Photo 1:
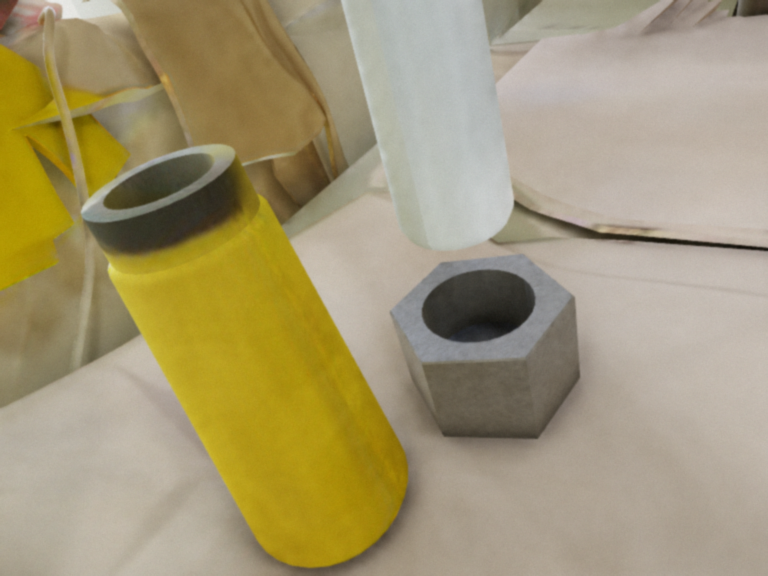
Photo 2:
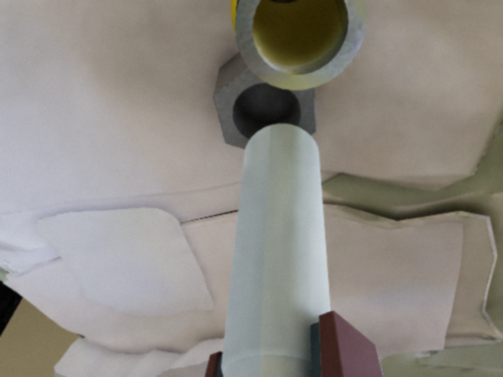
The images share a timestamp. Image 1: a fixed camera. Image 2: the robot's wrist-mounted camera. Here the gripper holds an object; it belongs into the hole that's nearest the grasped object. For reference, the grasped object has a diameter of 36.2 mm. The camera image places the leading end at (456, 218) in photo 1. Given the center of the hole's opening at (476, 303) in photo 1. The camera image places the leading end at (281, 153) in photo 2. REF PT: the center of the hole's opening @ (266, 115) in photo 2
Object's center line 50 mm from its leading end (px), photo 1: (422, 57)
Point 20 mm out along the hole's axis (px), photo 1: (466, 253)
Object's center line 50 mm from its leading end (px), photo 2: (280, 224)
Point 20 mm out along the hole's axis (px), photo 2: (266, 135)
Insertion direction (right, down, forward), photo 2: [0.03, -0.67, 0.74]
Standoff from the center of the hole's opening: 28.0 mm
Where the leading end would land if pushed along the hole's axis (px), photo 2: (279, 123)
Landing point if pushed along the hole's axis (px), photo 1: (470, 287)
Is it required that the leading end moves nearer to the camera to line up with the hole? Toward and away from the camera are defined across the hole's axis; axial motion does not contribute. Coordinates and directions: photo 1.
Yes
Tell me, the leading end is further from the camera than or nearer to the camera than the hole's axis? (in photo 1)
Further
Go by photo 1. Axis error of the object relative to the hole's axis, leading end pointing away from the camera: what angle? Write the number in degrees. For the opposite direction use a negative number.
4
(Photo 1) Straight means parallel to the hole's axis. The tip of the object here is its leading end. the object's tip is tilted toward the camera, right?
no
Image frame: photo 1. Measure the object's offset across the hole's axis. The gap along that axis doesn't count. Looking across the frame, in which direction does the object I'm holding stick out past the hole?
To the left.
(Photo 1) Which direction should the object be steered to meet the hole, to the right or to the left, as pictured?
It should be steered to the right.
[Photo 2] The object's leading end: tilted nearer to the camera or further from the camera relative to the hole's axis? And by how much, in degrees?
Further, 3°
